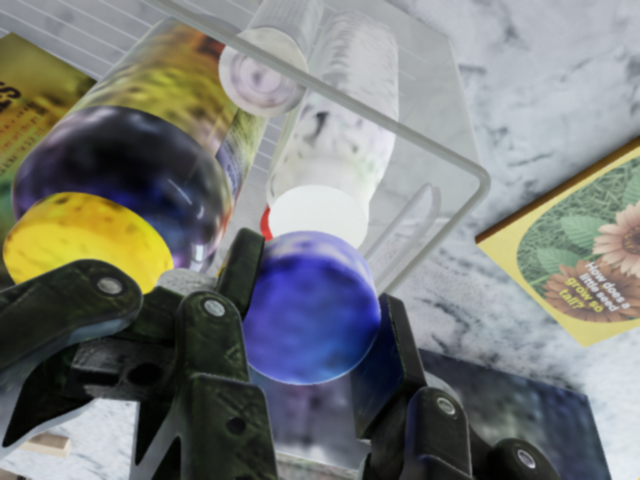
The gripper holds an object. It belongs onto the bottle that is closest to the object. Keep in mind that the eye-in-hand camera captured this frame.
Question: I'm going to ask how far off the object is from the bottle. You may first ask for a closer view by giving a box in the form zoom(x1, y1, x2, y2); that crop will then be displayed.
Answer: zoom(180, 70, 480, 370)
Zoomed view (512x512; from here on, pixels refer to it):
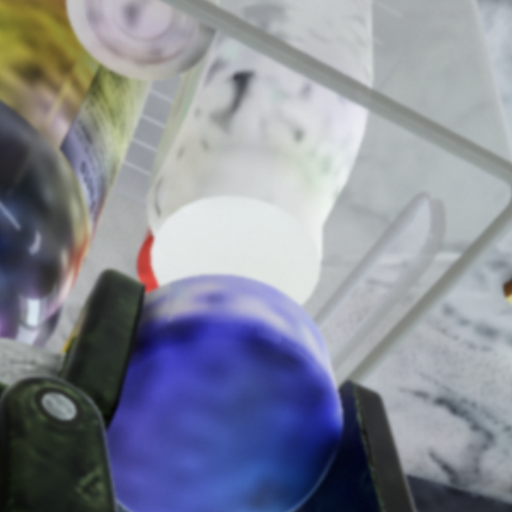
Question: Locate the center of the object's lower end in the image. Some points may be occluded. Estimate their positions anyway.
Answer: [213, 380]
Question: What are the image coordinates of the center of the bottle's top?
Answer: [235, 266]
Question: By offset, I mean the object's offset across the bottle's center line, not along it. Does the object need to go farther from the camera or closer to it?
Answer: Farther from the camera, by 9.6 mm.
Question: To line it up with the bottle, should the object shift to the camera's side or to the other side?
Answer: the other side
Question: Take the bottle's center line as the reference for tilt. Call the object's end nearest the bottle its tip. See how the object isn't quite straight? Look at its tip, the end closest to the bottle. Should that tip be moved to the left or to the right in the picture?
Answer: Right
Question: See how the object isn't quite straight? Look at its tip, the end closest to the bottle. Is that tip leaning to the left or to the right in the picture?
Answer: Left
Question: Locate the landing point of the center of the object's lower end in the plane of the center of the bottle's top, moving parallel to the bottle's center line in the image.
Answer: [241, 230]
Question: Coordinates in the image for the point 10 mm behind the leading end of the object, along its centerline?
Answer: [213, 412]
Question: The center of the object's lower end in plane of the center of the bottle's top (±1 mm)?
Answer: no
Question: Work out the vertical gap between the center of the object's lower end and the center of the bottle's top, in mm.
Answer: 41.2
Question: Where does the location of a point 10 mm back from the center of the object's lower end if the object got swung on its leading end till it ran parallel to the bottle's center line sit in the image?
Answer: [204, 426]
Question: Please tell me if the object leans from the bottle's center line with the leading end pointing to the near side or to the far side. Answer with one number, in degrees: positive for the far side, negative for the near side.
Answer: 18
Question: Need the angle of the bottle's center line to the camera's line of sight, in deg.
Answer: 41
